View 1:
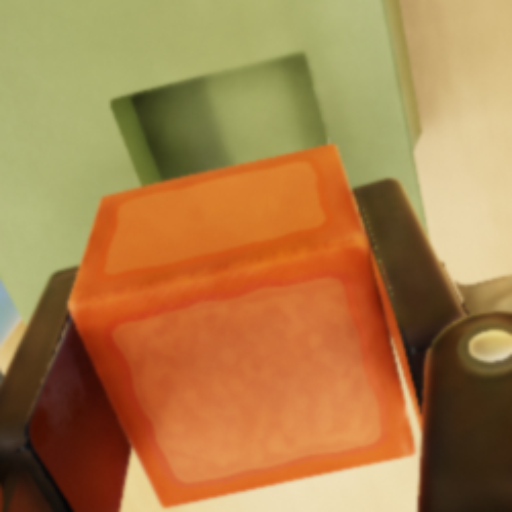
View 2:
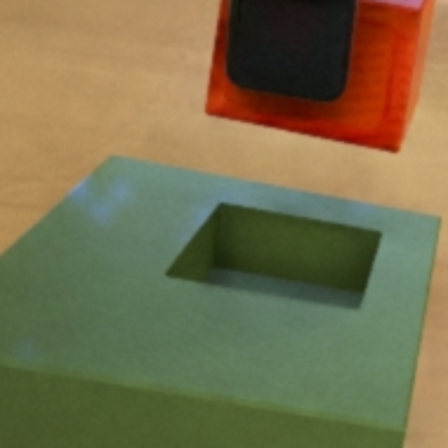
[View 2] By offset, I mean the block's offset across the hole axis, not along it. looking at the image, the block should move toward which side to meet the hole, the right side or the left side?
the left side
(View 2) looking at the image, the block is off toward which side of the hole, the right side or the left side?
the right side
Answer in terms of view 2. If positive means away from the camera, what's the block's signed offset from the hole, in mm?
+0.9 mm
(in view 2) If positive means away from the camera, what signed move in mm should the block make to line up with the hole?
-0.9 mm
